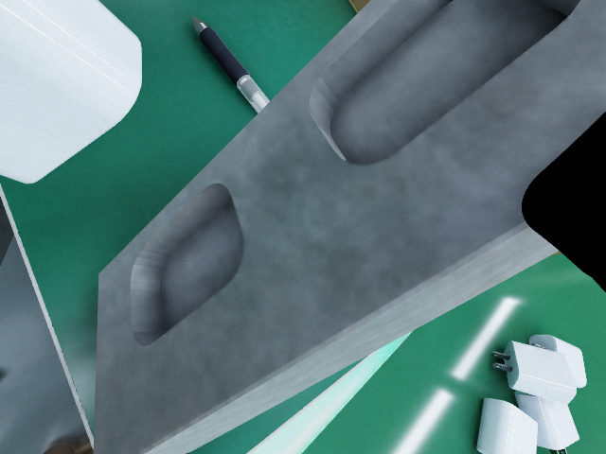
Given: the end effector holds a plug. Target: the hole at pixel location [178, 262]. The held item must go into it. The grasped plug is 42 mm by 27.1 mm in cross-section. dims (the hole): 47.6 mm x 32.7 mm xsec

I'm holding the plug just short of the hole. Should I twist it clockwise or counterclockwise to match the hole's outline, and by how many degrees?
Counterclockwise, 11 degrees.
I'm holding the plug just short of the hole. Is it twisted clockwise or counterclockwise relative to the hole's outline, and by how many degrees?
Clockwise, 11 degrees.
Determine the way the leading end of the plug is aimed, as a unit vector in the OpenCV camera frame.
[0.43, 0.30, 0.85]
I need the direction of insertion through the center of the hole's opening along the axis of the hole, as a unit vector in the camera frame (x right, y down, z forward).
[0.56, 0.30, 0.77]
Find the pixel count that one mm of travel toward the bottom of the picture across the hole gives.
3.6
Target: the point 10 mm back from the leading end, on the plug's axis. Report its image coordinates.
(30, 82)
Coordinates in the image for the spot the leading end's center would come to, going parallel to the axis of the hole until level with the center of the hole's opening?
(193, 170)
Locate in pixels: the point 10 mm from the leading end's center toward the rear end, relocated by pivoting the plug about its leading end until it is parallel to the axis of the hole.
(28, 84)
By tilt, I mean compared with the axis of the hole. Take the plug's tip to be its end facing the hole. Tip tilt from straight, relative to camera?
9° away from the camera.
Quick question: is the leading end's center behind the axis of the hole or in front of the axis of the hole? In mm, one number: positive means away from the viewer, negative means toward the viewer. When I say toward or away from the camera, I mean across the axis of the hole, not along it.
13
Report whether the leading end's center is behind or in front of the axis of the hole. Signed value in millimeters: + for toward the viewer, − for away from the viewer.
-13
